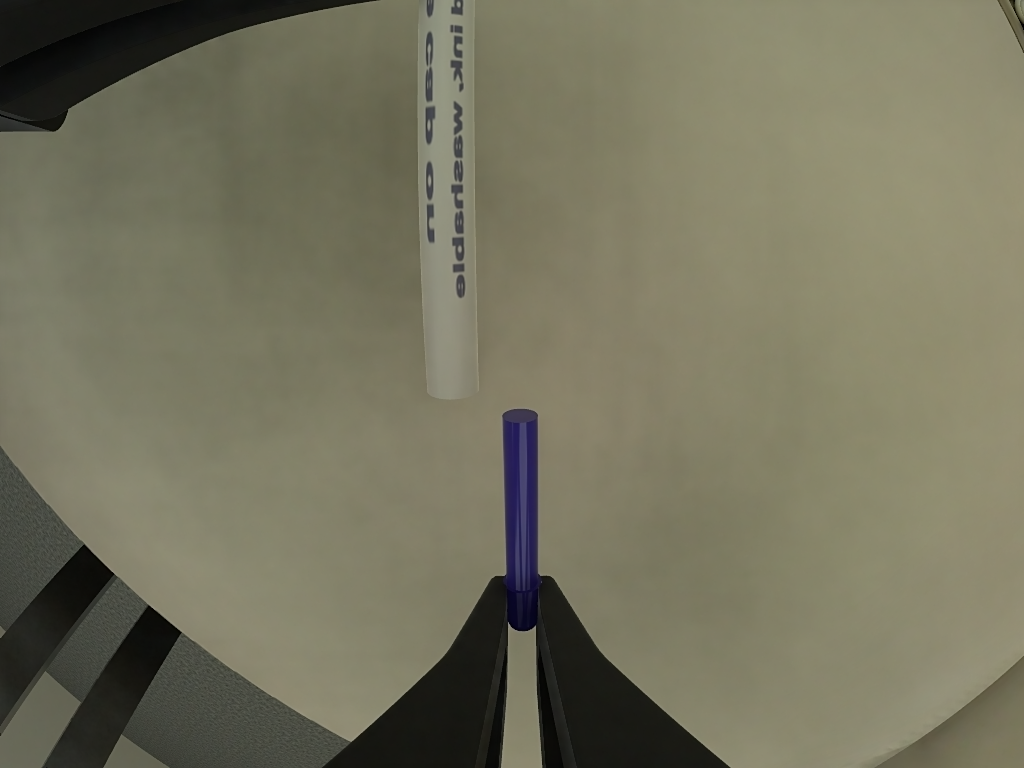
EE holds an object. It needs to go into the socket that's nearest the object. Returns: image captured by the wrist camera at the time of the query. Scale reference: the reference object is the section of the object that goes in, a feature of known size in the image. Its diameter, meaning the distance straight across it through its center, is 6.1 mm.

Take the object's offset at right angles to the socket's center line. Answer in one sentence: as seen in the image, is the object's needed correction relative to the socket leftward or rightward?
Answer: Its needed correction is leftward.
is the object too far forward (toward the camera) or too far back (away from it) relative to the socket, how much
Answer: too far back, 2.1 mm
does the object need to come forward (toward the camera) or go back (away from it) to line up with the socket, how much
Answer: forward, 2.1 mm
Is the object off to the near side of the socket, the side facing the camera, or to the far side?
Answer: far
